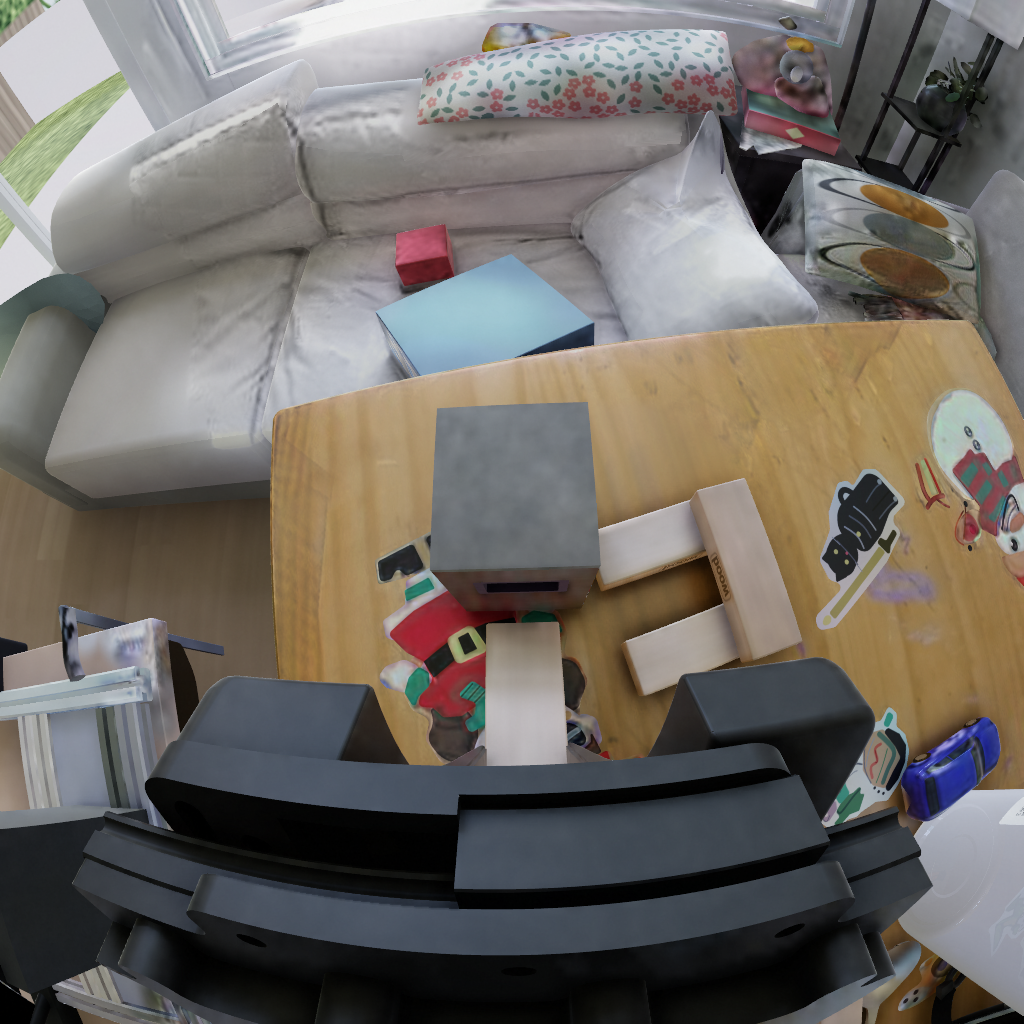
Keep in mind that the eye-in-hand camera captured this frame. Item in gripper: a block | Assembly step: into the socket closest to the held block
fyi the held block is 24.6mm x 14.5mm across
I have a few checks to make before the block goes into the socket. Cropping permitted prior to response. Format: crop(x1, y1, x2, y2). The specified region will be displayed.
crop(350, 510, 630, 790)
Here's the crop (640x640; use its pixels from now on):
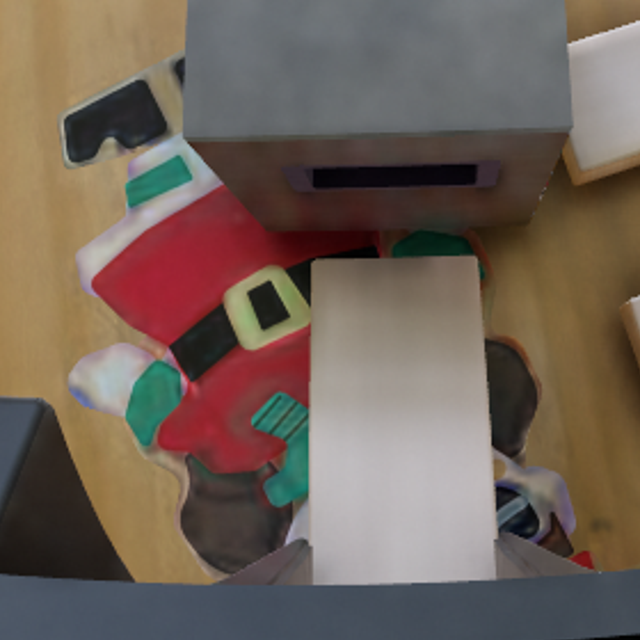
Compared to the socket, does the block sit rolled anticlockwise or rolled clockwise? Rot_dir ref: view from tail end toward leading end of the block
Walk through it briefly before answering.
Across its leading end, its midline runs from (314,281) to (475,277)
Matched to the socket, that would run from (314,283) to (475,275)
So it's rolled about 2° clockwise
=> Clockwise
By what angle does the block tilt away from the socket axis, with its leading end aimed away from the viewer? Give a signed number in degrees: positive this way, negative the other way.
23
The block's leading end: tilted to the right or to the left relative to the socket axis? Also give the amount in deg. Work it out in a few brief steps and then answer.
Leading end at (394,279)
30 mm back along its center line: (400,462)
If it were straight, that would be at (398,475)
The difference has a component of 2.3 px to the right
At about 6.95 px/mm, that's 2.3 / 6.95 = 0.3 mm
Its tail end leans asin(0.3 / 30) = 1° that way, so its leading end points to the left
=> 1 deg left
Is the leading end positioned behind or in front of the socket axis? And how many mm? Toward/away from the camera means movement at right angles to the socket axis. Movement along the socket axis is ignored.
2.3 mm behind
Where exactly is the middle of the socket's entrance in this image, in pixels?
(392,177)
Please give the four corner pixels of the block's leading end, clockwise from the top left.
(311,257), (477,252), (472,299), (316,303)
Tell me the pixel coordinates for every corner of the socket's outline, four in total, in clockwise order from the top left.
(302,168), (479,163), (476,184), (313,188)
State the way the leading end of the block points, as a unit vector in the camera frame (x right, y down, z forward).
[-0.02, -0.73, 0.68]
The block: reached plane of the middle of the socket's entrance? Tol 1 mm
No
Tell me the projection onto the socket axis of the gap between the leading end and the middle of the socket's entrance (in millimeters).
15.6
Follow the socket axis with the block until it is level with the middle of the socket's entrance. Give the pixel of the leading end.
(392,180)
